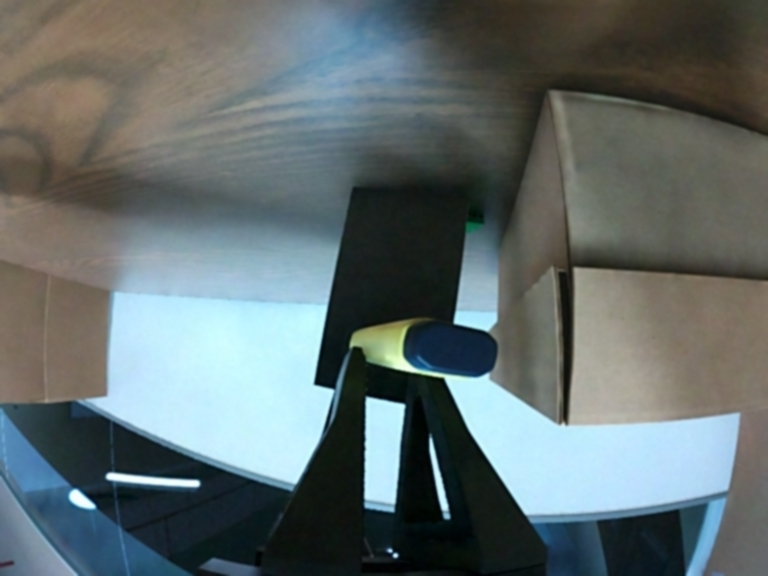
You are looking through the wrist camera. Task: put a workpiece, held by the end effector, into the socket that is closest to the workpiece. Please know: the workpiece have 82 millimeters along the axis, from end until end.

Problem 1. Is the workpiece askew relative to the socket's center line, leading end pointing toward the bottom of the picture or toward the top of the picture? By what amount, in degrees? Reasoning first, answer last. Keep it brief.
Leading end at (377, 347)
50 mm back along its center line: (412, 348)
If it were straight, that would be at (341, 340)
The difference has a component of 7.6 px toward the bottom of the picture
At about 3.38 px/mm, that's 7.6 / 3.38 = 2.2 mm
Its back end leans asin(2.2 / 50) = 3° that way, so its leading end points toward the top of the picture
Answer: 3 degrees up
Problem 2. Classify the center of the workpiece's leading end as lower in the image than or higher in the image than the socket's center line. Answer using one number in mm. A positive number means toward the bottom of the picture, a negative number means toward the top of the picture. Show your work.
Leading end at (377, 347), socket at (375, 349)
Gap along the axis ≈ 10.8 mm
Pushed straight in, it lands at (382, 348)
Its miss has a component of 1.3 px toward the top of the picture
Scale that way ≈ 2.15 px/mm
Offset = 1.3 / 2.15 = 0.6 mm
Answer: -0.6
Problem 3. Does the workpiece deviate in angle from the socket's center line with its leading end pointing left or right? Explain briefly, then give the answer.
Leading end at (377, 347)
50 mm back along its center line: (412, 348)
If it were straight, that would be at (341, 340)
The difference has a component of 68.6 px right
At about 3.32 px/mm, that's 68.6 / 3.32 = 20.7 mm
Its back end leans asin(20.7 / 50) = 24° that way, so its leading end points left
Answer: left
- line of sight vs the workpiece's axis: 12 degrees
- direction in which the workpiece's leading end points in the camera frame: [-0.23, 0.15, 0.96]
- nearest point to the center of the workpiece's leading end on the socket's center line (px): (369, 348)
